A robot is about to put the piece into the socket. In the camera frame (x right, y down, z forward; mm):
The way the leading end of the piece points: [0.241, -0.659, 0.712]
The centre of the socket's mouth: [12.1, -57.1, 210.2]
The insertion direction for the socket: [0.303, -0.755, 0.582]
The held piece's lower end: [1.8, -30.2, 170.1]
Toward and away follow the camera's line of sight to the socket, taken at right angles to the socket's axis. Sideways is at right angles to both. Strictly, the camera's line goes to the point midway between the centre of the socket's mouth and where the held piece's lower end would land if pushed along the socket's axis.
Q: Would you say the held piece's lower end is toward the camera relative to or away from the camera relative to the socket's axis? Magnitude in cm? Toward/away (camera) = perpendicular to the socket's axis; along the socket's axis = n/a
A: toward, 1.58 cm

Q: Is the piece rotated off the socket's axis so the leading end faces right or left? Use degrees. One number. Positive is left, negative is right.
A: 0

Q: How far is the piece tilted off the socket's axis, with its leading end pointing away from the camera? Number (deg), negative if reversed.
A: +10
